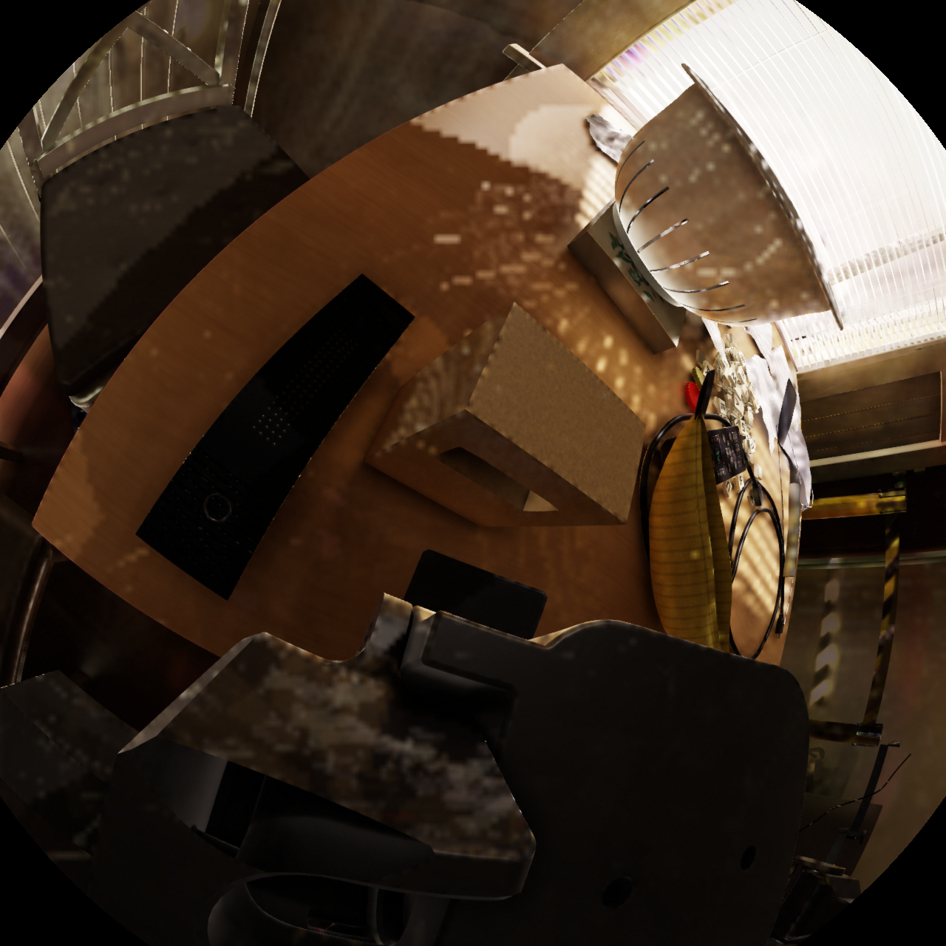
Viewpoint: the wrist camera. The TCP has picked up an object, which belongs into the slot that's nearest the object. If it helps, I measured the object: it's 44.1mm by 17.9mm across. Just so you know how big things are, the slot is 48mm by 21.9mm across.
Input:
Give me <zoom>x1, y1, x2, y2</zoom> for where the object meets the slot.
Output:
<zoom>400, 410, 670, 680</zoom>
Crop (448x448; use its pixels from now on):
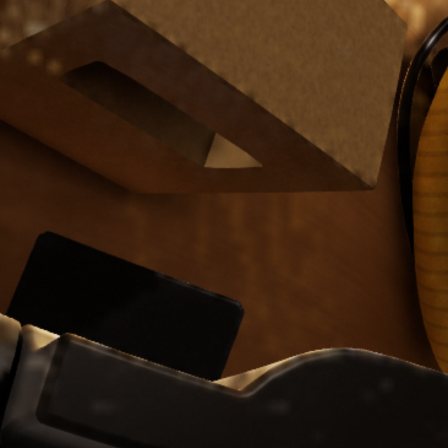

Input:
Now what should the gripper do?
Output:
Tilt the object's tail end 3° toward the viewer, pivoting on its leading end. Twist it 38° clockwise, as seen from its tail end. Move the object 7 mm to the left. Then guide it straight in.

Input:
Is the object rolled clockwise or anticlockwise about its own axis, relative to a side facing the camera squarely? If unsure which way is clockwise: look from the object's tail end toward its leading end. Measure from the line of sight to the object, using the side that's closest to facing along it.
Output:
Anticlockwise

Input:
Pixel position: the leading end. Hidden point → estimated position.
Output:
[144, 269]

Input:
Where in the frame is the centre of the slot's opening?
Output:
[161, 121]

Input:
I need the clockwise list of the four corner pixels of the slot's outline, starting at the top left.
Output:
[51, 75], [102, 59], [267, 166], [206, 169]

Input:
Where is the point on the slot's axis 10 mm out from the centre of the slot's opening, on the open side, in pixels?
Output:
[146, 162]

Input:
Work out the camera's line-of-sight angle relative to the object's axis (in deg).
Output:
86°

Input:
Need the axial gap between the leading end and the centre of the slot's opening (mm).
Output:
32 mm

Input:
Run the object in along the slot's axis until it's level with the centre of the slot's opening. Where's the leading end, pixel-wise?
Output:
[193, 132]

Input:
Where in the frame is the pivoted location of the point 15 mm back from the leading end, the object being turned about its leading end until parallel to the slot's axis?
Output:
[118, 337]
